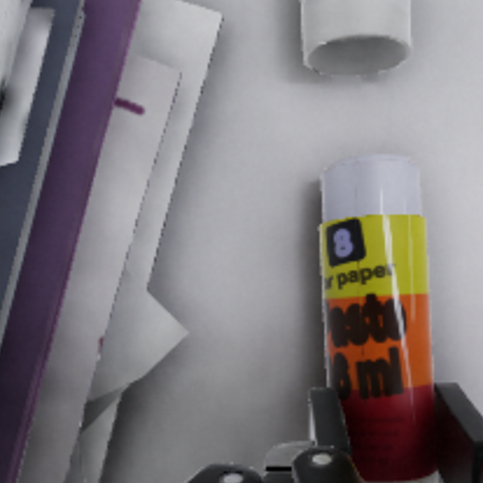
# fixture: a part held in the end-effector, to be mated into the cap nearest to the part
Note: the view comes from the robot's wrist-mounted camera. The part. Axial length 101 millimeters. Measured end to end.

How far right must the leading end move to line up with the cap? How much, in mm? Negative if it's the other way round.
-2.3
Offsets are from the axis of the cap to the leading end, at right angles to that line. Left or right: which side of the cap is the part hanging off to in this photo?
right
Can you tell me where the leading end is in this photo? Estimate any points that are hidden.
(369, 164)
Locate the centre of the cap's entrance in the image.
(356, 57)
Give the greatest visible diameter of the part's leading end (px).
90
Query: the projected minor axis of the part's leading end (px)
20
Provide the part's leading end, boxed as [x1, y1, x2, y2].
[325, 152, 414, 173]
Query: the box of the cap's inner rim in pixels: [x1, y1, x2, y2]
[306, 35, 407, 75]
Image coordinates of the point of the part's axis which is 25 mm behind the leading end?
(373, 255)
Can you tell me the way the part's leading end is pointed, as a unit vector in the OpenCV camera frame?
[-0.05, -1.00, -0.02]
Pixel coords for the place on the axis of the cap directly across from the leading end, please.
(360, 163)
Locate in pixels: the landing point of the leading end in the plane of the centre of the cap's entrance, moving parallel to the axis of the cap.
(365, 59)
